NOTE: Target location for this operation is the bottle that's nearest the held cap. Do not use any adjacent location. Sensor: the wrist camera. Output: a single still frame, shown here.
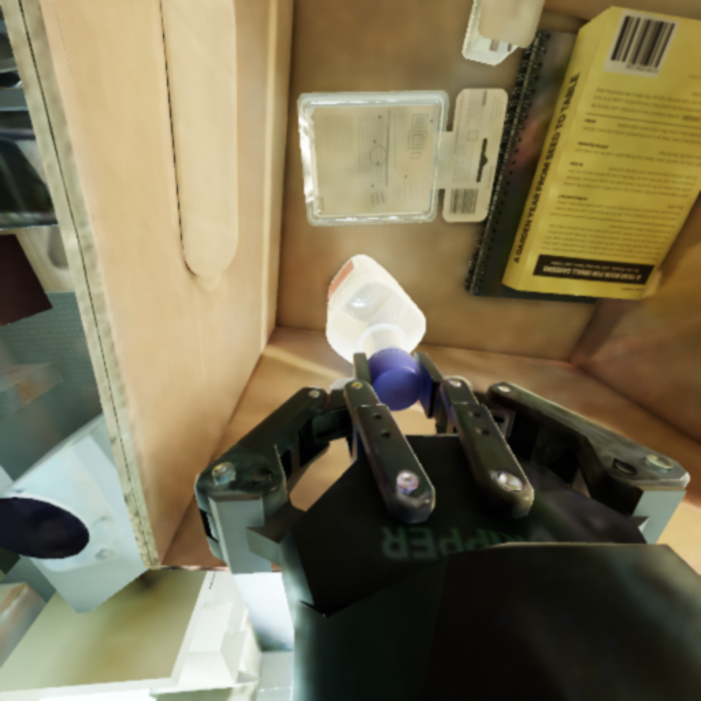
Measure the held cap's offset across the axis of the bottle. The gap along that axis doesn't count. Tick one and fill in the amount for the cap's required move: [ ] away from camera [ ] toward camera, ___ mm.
Toward camera, 3.0 mm
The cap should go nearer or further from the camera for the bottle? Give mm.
Nearer, 3.0 mm.
